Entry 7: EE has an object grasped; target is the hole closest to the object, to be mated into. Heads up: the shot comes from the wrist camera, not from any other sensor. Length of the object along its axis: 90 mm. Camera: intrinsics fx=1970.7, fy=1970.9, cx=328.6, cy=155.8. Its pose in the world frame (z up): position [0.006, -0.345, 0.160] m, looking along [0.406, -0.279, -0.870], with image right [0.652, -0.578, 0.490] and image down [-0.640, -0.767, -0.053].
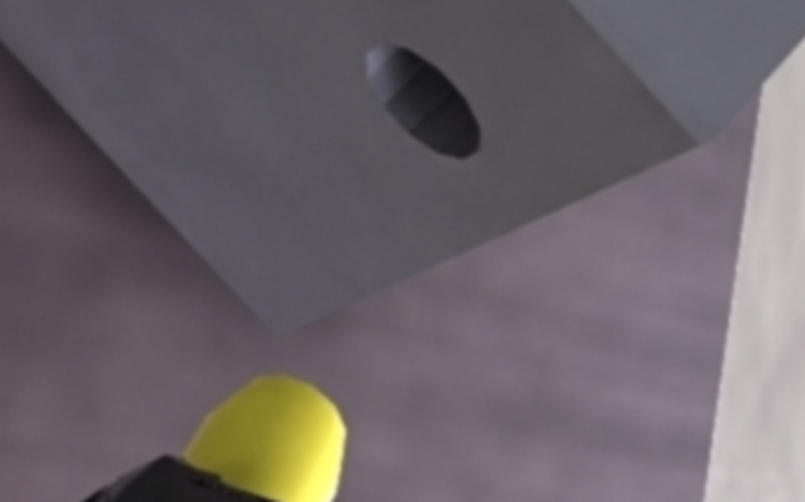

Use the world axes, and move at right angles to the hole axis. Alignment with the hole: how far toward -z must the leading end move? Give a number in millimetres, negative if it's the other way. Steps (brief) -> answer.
Move to the right ≈ -7.6 mm, along [0.00, -0.94, 0.35]
Move away from the viewer ≈ 0.7 mm, along [0.00, -0.35, -0.94]
z: -7.6 × 0.35 + 0.7 × -0.94 = -3.3 mm
Answer: 3.3
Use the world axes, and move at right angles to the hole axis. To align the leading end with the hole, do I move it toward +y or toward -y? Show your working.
Move to the right ≈ -7.6 mm, along [0.00, -0.94, 0.35]
Move away from the viewer ≈ 0.7 mm, along [0.00, -0.35, -0.94]
y: -7.6 × -0.94 + 0.7 × -0.35 = 6.9 mm
Answer: +y
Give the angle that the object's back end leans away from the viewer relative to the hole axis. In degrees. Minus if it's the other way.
-26
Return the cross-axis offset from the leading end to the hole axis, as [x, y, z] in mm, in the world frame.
[0.0, 6.9, -3.3]
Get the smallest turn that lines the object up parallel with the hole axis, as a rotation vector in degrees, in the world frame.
[0, -27, 0]
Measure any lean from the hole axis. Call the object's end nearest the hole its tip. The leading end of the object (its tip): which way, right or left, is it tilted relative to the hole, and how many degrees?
Left, 9°
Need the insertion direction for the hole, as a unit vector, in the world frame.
[1.00, 0.00, 0.00]
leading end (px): (290, 420)
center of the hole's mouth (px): (422, 102)
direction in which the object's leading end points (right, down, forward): [0.36, -0.54, 0.76]
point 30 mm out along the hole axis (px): (83, 439)
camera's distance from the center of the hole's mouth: 12.3 cm
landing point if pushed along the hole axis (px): (514, 184)
